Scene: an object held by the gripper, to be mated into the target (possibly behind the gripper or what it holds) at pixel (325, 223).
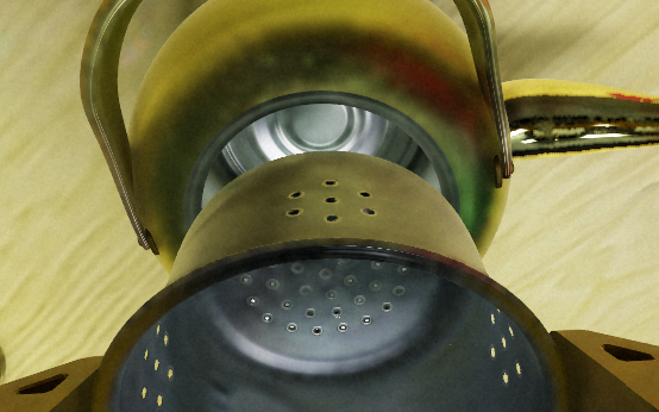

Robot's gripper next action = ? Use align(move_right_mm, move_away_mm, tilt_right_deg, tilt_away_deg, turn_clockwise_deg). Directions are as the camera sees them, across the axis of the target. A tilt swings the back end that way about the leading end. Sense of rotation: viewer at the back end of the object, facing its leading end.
align(0.0, 6.1, 0, 0, 0)
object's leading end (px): (327, 272)
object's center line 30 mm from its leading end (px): (332, 375)
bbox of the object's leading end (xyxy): [194, 152, 457, 367]
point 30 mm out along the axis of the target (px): (328, 290)
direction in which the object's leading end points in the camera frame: [-0.04, -0.44, 0.90]
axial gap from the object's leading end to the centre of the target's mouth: 31.1 mm
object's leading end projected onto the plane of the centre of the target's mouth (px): (324, 205)
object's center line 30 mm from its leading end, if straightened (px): (331, 375)
